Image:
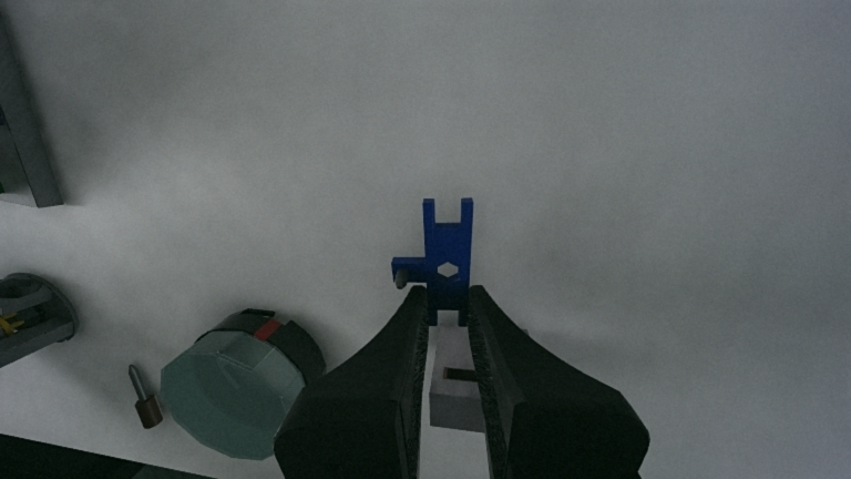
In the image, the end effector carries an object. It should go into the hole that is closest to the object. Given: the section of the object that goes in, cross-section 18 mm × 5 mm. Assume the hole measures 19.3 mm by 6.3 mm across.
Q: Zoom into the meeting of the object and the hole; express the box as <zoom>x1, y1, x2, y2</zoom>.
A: <zoom>290, 100, 600, 410</zoom>
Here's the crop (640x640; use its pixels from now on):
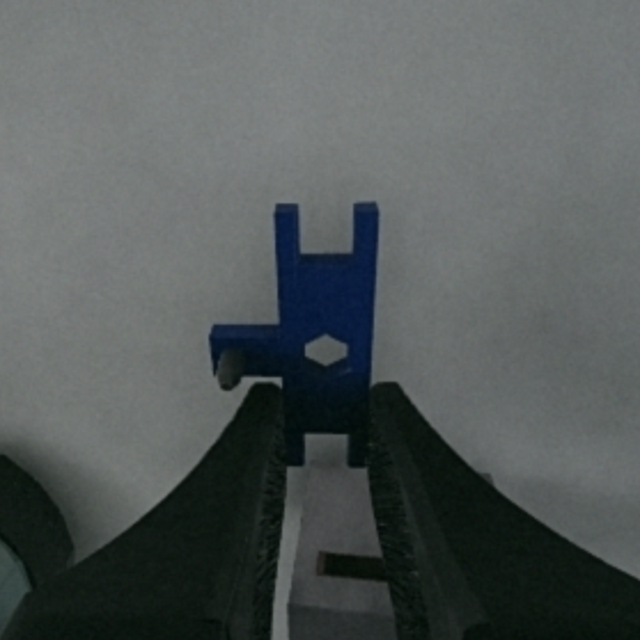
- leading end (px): (325, 459)
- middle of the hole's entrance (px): (365, 567)
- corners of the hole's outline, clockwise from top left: (325, 553), (406, 561), (408, 583), (323, 574)
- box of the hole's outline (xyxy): [323, 553, 408, 583]
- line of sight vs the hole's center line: 44°
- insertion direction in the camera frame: [0.02, 0.95, 0.32]
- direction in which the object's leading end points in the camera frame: [0.04, 0.87, 0.50]
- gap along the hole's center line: 26.3 mm
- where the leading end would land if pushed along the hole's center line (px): (325, 550)
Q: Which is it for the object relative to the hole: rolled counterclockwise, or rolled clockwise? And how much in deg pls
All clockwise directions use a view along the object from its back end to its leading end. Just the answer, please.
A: 5° counterclockwise
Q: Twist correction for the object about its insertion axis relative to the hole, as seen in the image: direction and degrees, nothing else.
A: clockwise 5°
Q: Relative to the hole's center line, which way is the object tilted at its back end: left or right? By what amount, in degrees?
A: 0°
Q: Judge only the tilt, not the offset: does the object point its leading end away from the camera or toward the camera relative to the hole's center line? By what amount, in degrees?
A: 11° away
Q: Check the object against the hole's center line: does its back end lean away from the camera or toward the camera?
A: toward
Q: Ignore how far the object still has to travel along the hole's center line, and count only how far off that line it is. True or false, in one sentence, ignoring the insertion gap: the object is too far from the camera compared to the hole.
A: True, it is too far from the camera.
